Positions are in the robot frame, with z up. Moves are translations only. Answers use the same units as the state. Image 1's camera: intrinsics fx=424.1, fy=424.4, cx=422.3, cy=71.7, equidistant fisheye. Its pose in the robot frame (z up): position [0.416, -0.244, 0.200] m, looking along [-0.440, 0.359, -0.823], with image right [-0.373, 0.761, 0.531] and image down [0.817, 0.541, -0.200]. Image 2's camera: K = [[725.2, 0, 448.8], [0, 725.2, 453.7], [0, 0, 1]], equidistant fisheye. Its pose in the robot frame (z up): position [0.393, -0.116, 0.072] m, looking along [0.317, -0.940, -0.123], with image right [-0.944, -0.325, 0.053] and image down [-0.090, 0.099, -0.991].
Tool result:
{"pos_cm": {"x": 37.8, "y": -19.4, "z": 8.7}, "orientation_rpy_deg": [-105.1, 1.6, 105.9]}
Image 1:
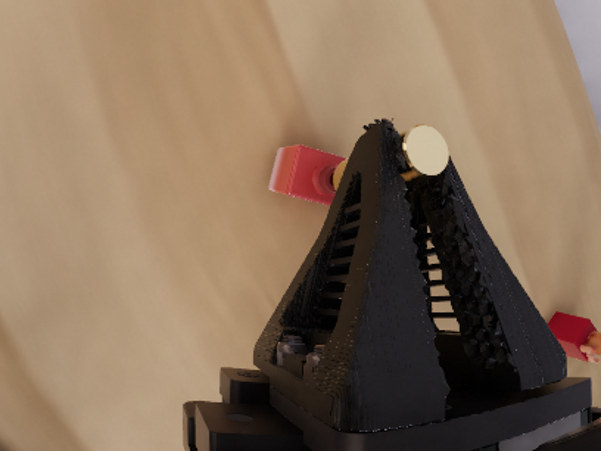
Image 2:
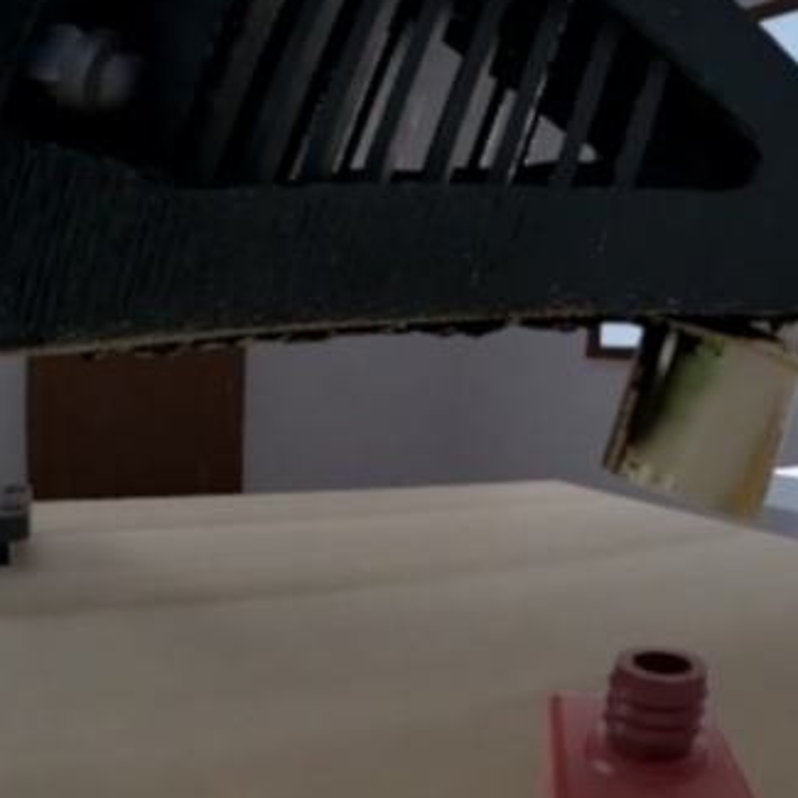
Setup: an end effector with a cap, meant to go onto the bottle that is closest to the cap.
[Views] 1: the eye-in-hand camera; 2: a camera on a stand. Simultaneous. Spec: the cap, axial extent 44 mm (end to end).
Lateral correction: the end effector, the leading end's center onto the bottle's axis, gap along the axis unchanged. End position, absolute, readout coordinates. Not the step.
{"x": 37.8, "y": -19.4, "z": 8.7}

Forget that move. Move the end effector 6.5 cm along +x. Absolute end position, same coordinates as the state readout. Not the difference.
{"x": 44.3, "y": -19.4, "z": 8.7}
